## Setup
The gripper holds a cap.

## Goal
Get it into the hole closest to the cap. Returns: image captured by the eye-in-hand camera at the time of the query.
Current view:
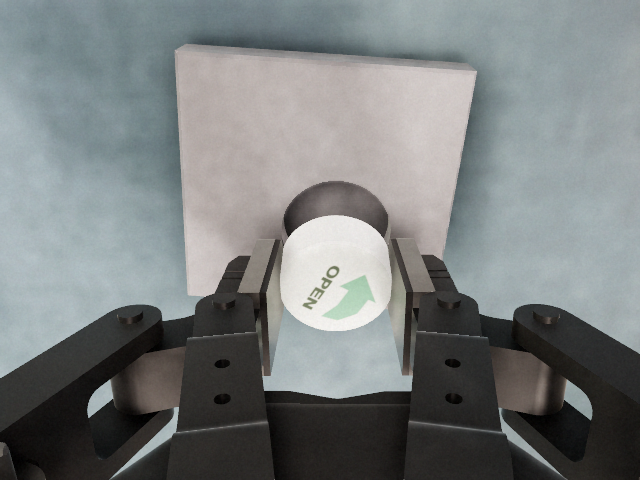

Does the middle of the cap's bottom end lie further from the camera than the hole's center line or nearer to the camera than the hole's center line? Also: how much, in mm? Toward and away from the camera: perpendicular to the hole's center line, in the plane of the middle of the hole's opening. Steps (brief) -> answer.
Leading end at [335, 261], hole at [335, 232]
Gap along the axis ≈ 7.0 mm
Pushed straight in, it lands at [335, 250]
Its miss has a component of 18.1 px further from the camera
Scale that way ≈ 2.91 px/mm
Offset = 18.1 / 2.91 = 6.2 mm
=> Further, 6.2 mm

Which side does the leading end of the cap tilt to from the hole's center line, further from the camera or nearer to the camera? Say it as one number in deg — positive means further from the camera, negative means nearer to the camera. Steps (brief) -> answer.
If it were straight, the cap would be seen about 29° from end-on
It's seen about 36° from end-on
Its rear end leans 36 - 29 = 7° further from the camera, so its leading end points nearer to the camera
=> -7
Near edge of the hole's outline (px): [336, 180]
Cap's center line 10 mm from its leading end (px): [335, 282]
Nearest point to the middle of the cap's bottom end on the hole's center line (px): [335, 242]
